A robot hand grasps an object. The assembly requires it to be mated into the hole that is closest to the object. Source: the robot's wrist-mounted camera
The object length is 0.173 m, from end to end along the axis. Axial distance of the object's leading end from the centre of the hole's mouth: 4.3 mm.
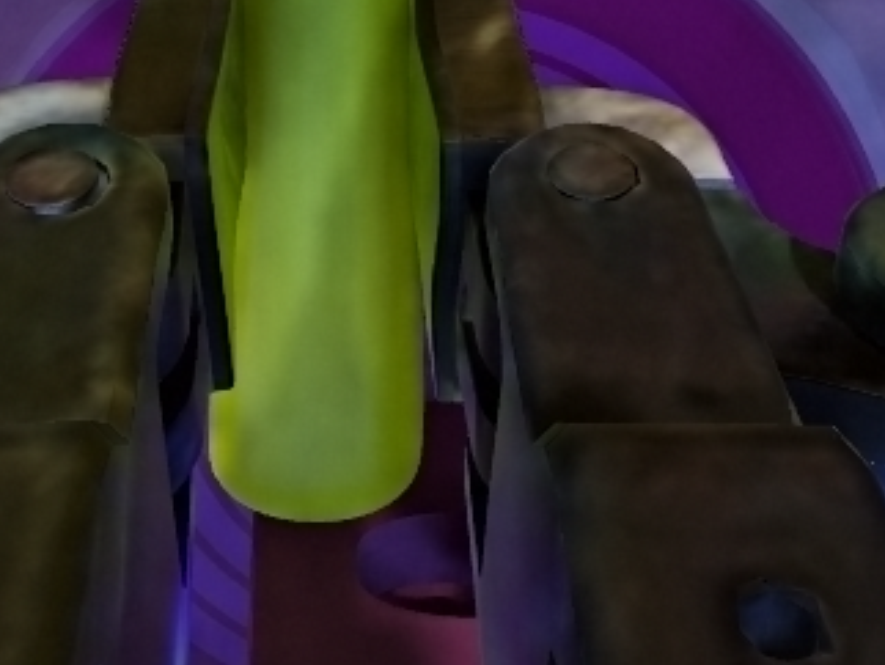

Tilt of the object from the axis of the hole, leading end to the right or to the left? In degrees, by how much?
2° right
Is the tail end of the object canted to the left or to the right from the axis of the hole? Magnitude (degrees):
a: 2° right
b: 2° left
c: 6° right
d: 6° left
b
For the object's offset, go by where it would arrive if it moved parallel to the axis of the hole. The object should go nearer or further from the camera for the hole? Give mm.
Nearer, 1 mm.
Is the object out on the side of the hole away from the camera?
Yes
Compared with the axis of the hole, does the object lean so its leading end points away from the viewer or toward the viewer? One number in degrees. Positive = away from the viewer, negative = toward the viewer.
-10
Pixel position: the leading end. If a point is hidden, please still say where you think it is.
(315, 509)
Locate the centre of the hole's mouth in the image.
(467, 563)
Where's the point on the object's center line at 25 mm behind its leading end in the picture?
(318, 355)
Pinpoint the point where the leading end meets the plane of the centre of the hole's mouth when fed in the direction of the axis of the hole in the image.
(314, 526)
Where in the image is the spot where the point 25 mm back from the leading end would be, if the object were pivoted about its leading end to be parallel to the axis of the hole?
(319, 394)
